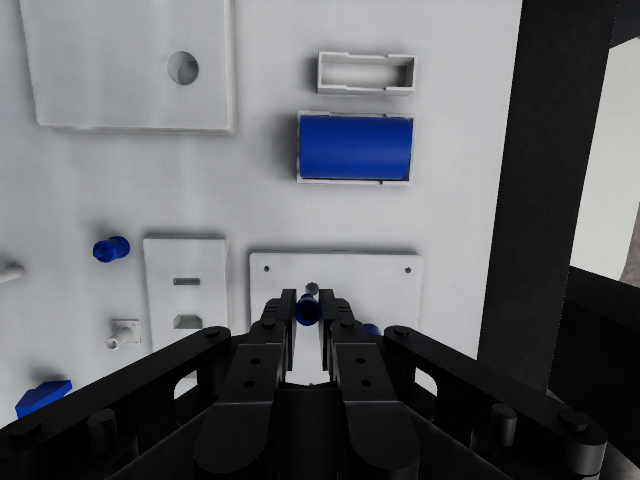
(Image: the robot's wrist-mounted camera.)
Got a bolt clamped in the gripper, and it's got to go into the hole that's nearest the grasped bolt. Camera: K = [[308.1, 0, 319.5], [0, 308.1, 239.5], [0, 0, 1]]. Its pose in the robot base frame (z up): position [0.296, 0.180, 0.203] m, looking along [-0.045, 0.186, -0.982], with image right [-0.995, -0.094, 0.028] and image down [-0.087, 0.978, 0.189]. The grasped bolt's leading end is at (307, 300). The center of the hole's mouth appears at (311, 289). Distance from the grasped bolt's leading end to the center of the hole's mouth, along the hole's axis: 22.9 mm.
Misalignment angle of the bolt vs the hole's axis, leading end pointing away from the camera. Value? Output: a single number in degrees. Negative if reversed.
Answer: 10
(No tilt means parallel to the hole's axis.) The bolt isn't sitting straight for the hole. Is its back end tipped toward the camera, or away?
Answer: Toward
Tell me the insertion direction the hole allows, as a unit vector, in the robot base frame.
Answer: [0.00, 0.00, -1.00]
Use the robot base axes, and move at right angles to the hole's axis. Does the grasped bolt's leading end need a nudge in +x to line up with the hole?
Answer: no
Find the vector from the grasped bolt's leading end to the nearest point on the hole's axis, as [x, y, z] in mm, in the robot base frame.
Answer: [-2.9, 1.4, 0.0]
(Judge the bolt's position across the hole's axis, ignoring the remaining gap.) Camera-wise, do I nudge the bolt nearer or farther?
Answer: farther
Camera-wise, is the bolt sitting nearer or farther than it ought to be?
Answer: nearer
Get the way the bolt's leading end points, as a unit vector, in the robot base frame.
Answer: [0.01, 0.17, -0.99]
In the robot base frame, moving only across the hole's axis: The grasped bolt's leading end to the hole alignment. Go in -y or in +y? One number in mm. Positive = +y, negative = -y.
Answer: 1
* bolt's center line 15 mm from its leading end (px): (307, 306)
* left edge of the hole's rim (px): (304, 289)
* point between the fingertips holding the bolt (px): (307, 313)
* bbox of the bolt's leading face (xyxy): [299, 293, 314, 307]
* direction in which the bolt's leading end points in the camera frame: [-0.05, -0.02, 1.00]
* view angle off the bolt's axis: 12 deg
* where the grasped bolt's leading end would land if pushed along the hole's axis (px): (307, 286)
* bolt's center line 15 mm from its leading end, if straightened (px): (306, 311)
